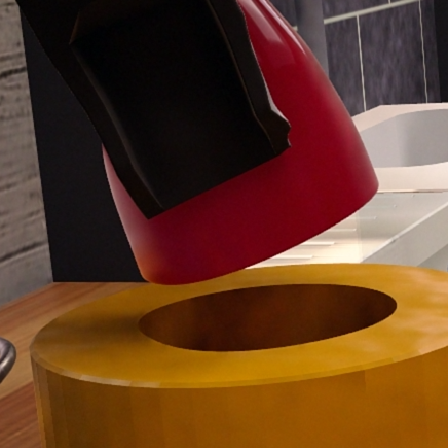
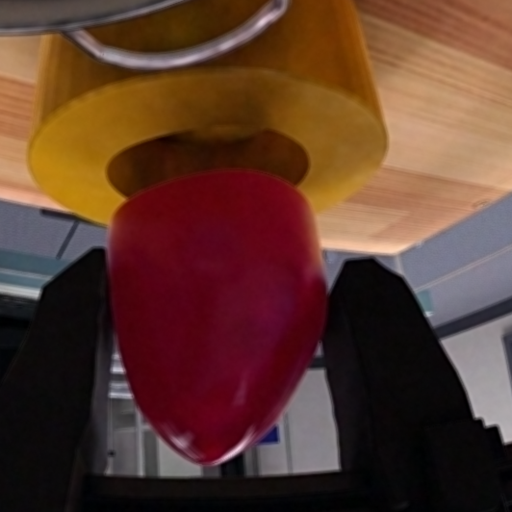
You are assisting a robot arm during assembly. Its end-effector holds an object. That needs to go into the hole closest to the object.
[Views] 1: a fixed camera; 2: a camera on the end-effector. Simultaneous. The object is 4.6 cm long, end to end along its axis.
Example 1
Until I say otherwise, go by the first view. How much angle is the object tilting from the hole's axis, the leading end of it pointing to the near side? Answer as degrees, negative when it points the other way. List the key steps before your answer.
If it were straight, the object would be seen about 79° from end-on
It's seen about 78° from end-on
Its rear end leans 79 - 78 = 1° to the near side, so its leading end points to the far side
Answer: -1

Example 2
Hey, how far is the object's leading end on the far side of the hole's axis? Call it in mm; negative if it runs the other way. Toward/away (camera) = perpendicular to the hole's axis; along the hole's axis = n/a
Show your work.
The first view: leading end at (258, 232), hole at (264, 314)
The second view: leading end at (213, 236), hole at (209, 175)
Let g be the gap along the axis, d the offset away from the first view's camera, and s the offset to the right in the first view
s ≈ 0.3 mm
In the first view it looks 13.4 mm out along the axis: 0.97 g + 0.24 d = 13.4
In the second view it looks 0.2 mm across the axis (right is positive): 1.0 d - 0.08 s = 0.2
Solving: g = 13.8 mm, d = 0.2 mm
Answer: +0.2

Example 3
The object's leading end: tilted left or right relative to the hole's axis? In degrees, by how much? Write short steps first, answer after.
Leading end at (258, 232)
10 mm back along its center line: (234, 176)
If it were straight, that would be at (252, 171)
The difference has a component of 17.8 px left
At about 6.22 px/mm, that's 17.8 / 6.22 = 2.9 mm
Its rear end leans asin(2.9 / 10) = 17° that way, so its leading end points right
Answer: right, 17 deg

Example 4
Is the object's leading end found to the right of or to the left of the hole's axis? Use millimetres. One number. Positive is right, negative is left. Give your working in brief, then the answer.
Leading end at (258, 232), hole at (264, 314)
Gap along the axis ≈ 13.7 mm
Pushed straight in, it lands at (265, 314)
Its miss has a component of 1.8 px right
Scale that way ≈ 6.1 px/mm
Offset = 1.8 / 6.1 = 0.3 mm
Answer: +0.3
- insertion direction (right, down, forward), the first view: [0.09, 0.98, 0.20]
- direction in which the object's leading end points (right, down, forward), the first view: [0.37, 0.90, 0.23]
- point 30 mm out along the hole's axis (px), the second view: (217, 313)
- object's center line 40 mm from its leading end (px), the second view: (224, 423)
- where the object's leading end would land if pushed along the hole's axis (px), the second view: (210, 176)
